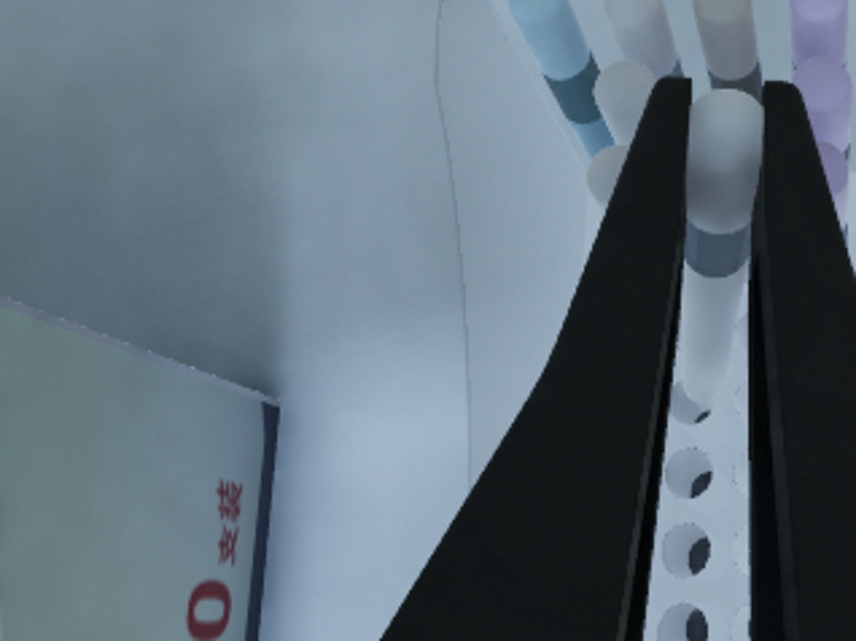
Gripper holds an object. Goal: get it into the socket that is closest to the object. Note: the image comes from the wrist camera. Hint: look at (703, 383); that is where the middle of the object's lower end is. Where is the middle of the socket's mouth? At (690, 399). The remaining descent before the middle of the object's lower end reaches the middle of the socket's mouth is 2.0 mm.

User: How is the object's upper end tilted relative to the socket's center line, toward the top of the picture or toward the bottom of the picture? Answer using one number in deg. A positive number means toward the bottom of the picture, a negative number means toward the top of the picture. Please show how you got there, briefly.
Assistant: Lower end at (703, 383)
50 mm back along its center line: (708, 329)
If it were straight, that would be at (670, 326)
The difference has a component of 2.6 px toward the bottom of the picture
At about 6.23 px/mm, that's 2.6 / 6.23 = 0.4 mm
Its upper end leans asin(0.4 / 50) = 0° that way
Answer: 0
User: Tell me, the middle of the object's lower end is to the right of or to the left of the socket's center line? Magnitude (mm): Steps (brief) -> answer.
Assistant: Lower end at (703, 383), socket at (690, 399)
Gap along the axis ≈ 2.0 mm
Pushed straight in, it lands at (704, 384)
Its miss has a component of 13.1 px right
Scale that way ≈ 4.86 px/mm
Offset = 13.1 / 4.86 = 2.7 mm
Answer: 2.7 mm right
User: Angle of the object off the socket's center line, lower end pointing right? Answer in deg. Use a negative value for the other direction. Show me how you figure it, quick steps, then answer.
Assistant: Lower end at (703, 383)
50 mm back along its center line: (708, 329)
If it were straight, that would be at (670, 326)
The difference has a component of 37.7 px right
At about 6.12 px/mm, that's 37.7 / 6.12 = 6.2 mm
Its upper end leans asin(6.2 / 50) = 7° that way, so its lower end points left
Answer: -7
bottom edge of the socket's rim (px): (689, 425)
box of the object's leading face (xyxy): [682, 361, 724, 405]
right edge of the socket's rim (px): (714, 399)
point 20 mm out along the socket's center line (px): (678, 381)
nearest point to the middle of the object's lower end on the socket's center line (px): (689, 398)
